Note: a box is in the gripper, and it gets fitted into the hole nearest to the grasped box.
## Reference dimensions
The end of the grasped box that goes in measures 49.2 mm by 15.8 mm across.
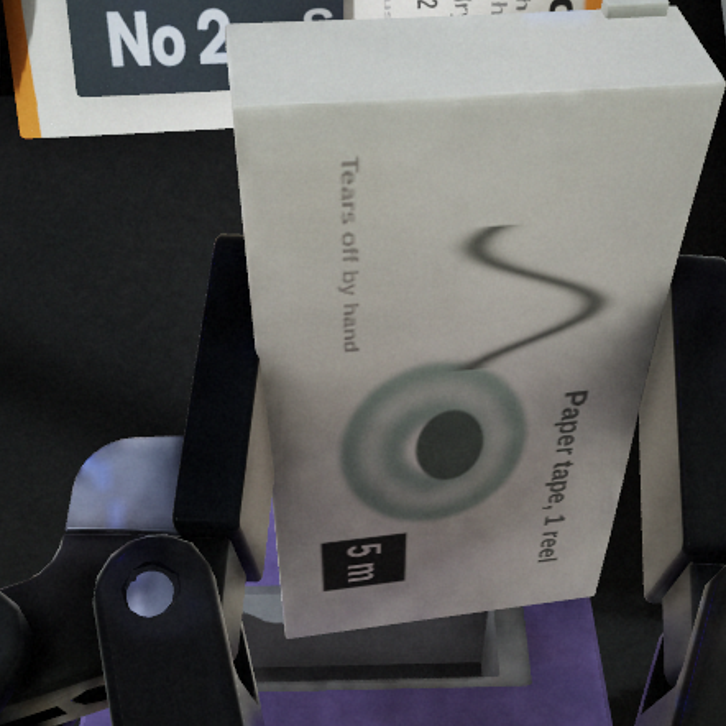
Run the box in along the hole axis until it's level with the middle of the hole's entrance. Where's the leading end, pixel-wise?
(429, 641)
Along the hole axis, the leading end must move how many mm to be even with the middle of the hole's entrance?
19 mm
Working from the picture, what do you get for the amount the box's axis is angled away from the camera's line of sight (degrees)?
34°
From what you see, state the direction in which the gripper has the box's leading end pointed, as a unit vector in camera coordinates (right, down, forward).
[-0.05, 0.69, 0.72]
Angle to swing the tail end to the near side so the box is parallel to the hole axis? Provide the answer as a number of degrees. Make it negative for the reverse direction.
-1
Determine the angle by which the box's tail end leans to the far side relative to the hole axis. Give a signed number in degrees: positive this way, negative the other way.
-1
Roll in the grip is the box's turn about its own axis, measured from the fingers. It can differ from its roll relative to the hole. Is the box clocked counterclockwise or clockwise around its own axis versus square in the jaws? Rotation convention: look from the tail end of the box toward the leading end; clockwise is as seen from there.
counterclockwise
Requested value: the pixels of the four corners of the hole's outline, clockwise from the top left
(205, 595), (491, 590), (500, 676), (195, 684)
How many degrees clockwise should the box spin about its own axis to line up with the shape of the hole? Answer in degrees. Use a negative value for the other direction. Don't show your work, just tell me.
8
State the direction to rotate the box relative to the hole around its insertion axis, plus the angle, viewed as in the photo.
clockwise, 8°
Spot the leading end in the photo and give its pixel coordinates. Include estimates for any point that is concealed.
(435, 576)
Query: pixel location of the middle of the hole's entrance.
(349, 635)
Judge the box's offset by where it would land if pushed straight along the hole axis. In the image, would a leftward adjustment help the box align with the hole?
Yes
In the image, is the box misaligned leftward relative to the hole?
No
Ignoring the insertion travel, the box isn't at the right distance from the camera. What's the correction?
Move it farther from the camera.
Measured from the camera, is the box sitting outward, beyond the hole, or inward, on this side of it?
Inward
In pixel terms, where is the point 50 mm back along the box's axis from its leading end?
(452, 355)
